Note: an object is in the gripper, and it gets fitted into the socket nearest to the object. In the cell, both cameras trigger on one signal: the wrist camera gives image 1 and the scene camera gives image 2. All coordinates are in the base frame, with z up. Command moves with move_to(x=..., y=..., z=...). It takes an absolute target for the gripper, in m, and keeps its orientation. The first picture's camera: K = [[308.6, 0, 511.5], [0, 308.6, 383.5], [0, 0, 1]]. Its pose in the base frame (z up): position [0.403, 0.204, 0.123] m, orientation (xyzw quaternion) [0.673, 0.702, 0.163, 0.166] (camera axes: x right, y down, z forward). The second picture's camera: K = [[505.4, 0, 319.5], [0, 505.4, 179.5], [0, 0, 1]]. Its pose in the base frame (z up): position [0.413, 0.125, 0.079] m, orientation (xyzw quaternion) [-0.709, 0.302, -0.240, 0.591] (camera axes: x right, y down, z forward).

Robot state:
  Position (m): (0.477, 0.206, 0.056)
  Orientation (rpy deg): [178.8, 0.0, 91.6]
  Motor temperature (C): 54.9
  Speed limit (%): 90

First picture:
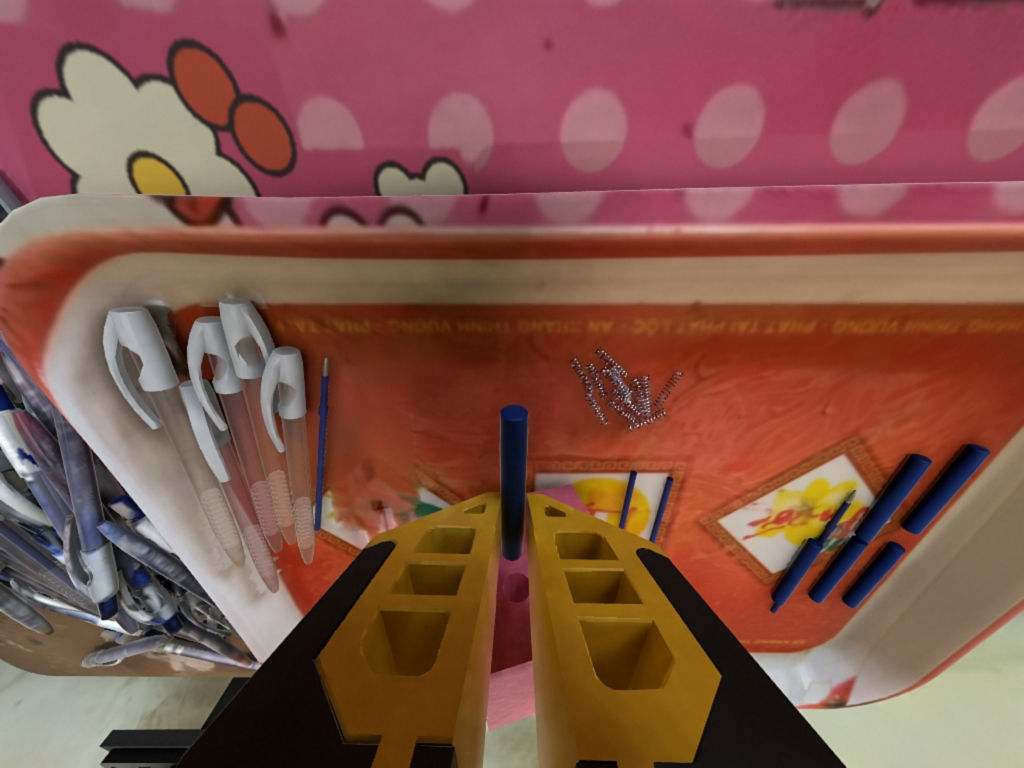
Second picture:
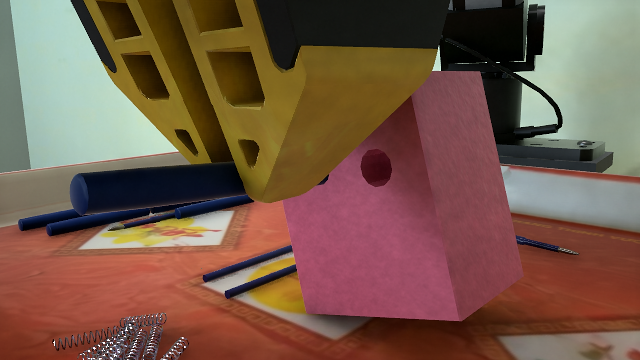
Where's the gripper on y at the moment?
0.206 m
